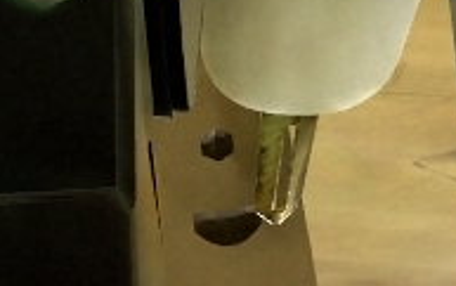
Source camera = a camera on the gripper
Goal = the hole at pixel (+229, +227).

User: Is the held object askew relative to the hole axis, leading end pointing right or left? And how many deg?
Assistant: 0°
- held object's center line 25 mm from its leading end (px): x=282, y=178
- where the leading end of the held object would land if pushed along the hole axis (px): x=276, y=225

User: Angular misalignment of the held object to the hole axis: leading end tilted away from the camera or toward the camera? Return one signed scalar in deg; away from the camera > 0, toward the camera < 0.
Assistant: 0
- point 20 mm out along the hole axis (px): x=229, y=193

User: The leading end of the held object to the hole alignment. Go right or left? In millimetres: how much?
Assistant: 10.3 mm left

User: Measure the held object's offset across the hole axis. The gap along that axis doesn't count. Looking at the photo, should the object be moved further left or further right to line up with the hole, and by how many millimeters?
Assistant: Further left, 10.3 mm

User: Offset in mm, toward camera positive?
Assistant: -1.3 mm

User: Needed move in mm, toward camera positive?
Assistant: 1.3 mm
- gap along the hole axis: 1.4 mm
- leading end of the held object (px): x=276, y=222
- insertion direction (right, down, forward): [0.04, 0.39, 0.92]
